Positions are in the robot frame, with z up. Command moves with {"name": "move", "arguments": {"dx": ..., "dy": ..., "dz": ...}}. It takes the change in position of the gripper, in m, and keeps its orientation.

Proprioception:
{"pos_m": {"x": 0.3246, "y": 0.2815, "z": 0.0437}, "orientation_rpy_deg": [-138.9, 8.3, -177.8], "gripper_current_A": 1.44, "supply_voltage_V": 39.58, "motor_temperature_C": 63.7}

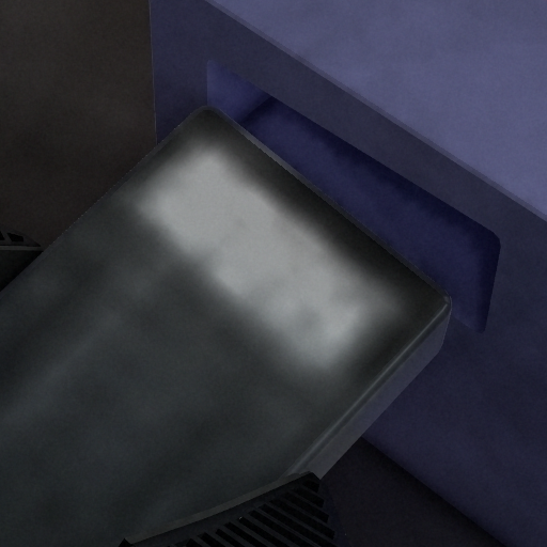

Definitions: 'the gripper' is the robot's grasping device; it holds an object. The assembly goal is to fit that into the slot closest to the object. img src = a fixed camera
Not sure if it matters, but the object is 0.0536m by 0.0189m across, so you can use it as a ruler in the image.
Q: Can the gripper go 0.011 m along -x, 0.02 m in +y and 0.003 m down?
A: {"name": "move", "arguments": {"dx": -0.0110, "dy": 0.0200, "dz": -0.0030}}
